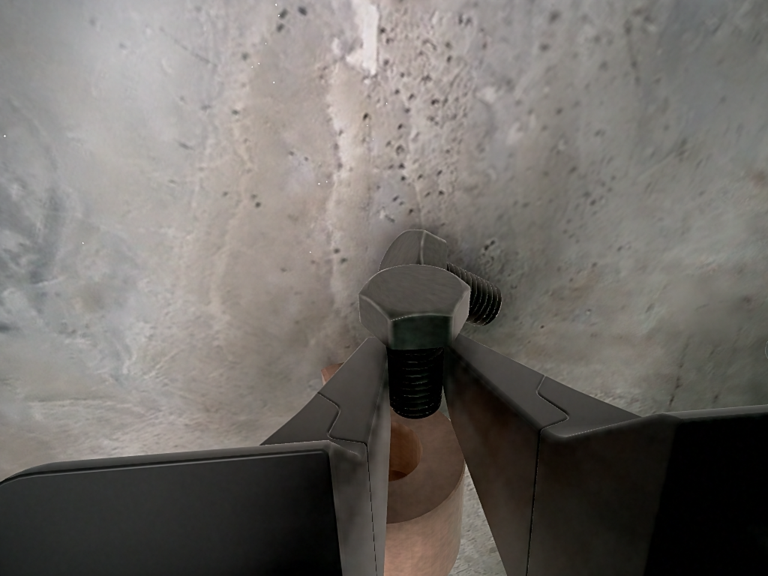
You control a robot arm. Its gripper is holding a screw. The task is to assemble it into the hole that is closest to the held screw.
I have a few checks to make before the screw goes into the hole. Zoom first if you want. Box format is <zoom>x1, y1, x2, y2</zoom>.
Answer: <zoom>280, 200, 610, 530</zoom>
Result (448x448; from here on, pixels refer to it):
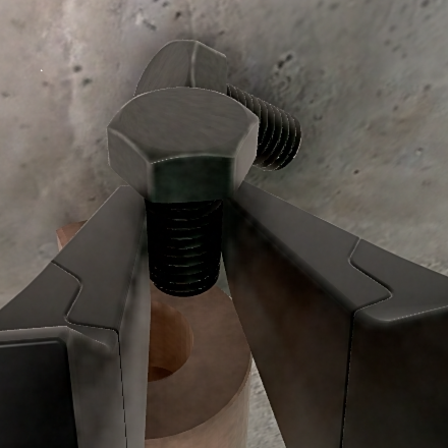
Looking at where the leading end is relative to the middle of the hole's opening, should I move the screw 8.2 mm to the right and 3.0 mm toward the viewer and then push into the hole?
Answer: Not yet. That move goes the wrong way. Shift the screw 8.2 mm to the left and 3.0 mm toward the viewer. Then slide it straight in.
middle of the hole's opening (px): (143, 338)
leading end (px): (184, 273)
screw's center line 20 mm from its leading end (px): (184, 186)
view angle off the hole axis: 41°
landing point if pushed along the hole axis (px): (184, 325)
